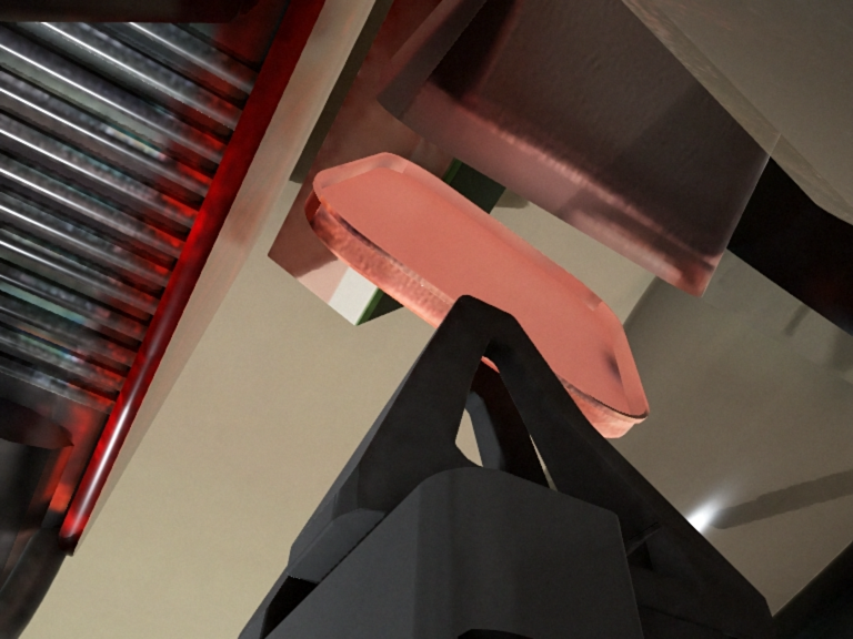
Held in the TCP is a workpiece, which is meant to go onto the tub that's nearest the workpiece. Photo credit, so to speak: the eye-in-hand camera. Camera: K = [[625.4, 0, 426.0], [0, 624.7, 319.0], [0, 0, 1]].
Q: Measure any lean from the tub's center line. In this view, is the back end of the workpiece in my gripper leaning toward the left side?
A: Yes
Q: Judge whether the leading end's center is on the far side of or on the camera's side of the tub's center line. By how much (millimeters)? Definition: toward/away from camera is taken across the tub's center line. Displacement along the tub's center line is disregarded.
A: Can't tell exactly from this view: probably between 8.0 mm to the camera's side and 6.0 mm to the far side. I'd look again from closer, or from another side.
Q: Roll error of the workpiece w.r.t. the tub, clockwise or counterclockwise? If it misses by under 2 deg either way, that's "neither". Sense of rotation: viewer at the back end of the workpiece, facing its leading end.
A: Counterclockwise
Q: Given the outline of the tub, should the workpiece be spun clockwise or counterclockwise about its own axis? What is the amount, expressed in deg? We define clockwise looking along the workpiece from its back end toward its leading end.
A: 15.0 deg clockwise
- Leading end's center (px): (496, 261)
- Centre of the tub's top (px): (524, 168)
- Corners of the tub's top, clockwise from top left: (381, 64), (605, 200), (729, 318), (370, 108)
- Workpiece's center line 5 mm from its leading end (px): (487, 273)
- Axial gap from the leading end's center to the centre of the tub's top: 27.4 mm
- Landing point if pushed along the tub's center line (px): (547, 184)
